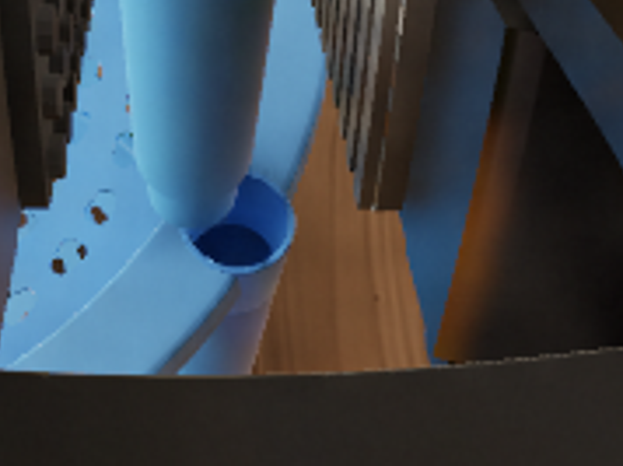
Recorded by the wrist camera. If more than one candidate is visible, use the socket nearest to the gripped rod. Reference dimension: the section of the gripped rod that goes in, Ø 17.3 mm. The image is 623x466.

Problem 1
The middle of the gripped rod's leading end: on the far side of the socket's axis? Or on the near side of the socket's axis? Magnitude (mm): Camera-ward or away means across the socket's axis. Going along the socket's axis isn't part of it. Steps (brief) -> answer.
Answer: Leading end at [192, 190], socket at [237, 220]
Gap along the axis ≈ 2.1 mm
Pushed straight in, it lands at [192, 194]
Its miss has a component of 22.8 px to the far side
Scale that way ≈ 4.64 px/mm
Offset = 22.8 / 4.64 = 4.9 mm
Answer: far side, 4.9 mm
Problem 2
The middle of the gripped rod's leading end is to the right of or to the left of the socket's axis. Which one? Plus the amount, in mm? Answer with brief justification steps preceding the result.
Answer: Leading end at [192, 190], socket at [237, 220]
Gap along the axis ≈ 2.1 mm
Pushed straight in, it lands at [192, 194]
Its miss has a component of 46.7 px left
Scale that way ≈ 5.1 px/mm
Offset = 46.7 / 5.1 = 9.2 mm
Answer: left, 9.2 mm
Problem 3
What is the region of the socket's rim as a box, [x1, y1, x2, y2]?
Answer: [187, 175, 286, 267]
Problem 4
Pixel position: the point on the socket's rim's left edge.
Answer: [187, 216]
